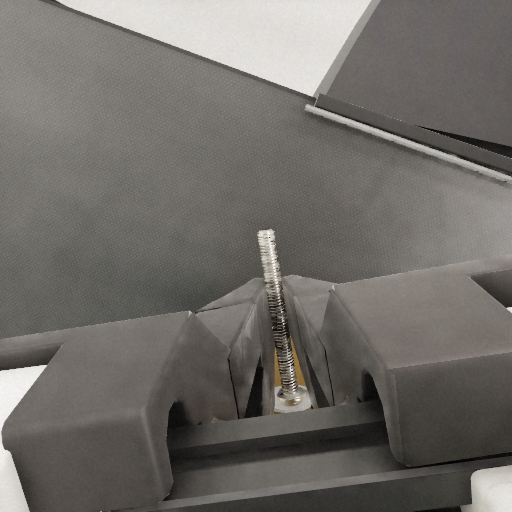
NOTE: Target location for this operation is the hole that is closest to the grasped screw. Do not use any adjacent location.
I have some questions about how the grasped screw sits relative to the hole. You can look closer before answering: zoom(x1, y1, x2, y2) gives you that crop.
zoom(210, 260, 450, 500)
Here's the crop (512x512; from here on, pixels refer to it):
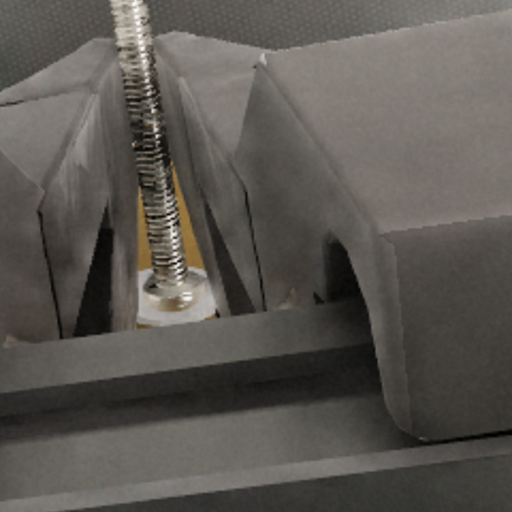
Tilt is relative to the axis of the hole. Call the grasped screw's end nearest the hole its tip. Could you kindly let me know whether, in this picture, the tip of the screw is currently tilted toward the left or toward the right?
The tip is tilted toward the right.
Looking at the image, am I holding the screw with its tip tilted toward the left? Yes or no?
No
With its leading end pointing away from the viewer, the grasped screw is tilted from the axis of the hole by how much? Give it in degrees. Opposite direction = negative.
-5
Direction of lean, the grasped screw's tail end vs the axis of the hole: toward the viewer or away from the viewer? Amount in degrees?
Away, 5°
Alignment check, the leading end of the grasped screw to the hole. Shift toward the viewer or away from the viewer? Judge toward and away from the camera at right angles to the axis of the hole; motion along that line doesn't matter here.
Away
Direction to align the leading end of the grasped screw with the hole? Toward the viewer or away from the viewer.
Away
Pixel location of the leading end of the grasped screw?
(175, 304)
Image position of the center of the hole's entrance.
(169, 294)
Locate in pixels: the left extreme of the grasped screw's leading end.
(145, 309)
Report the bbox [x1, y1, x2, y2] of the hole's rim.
[120, 270, 218, 320]
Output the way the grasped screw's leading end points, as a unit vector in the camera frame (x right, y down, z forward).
[0.16, 0.98, 0.15]
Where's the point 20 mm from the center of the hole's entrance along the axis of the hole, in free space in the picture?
(157, 136)
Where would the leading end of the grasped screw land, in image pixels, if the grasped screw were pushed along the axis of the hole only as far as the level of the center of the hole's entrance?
(176, 319)
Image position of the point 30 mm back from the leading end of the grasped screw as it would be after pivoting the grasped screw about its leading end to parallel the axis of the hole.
(156, 51)
